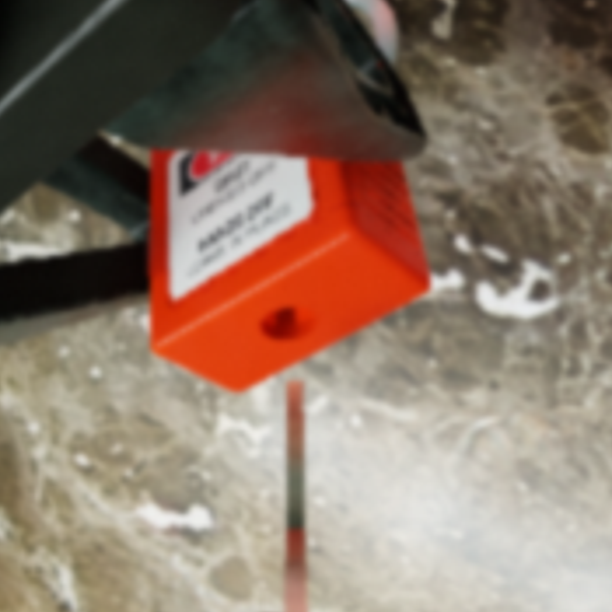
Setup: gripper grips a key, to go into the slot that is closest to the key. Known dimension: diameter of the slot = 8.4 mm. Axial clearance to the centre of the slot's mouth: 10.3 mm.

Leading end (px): (295, 386)
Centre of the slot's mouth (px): (288, 324)
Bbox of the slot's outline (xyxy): [260, 307, 317, 340]
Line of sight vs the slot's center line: 55.9 degrees
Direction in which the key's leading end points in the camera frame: [-0.02, -0.54, 0.84]
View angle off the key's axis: 42.6 degrees
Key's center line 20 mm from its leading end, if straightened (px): (312, 520)
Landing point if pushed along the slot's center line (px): (287, 325)
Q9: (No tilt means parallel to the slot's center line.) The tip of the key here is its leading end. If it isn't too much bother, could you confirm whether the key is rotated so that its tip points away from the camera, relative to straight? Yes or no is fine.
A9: Yes
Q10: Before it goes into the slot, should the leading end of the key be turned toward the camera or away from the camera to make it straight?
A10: toward
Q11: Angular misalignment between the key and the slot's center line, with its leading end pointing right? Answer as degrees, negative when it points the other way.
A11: 4.5
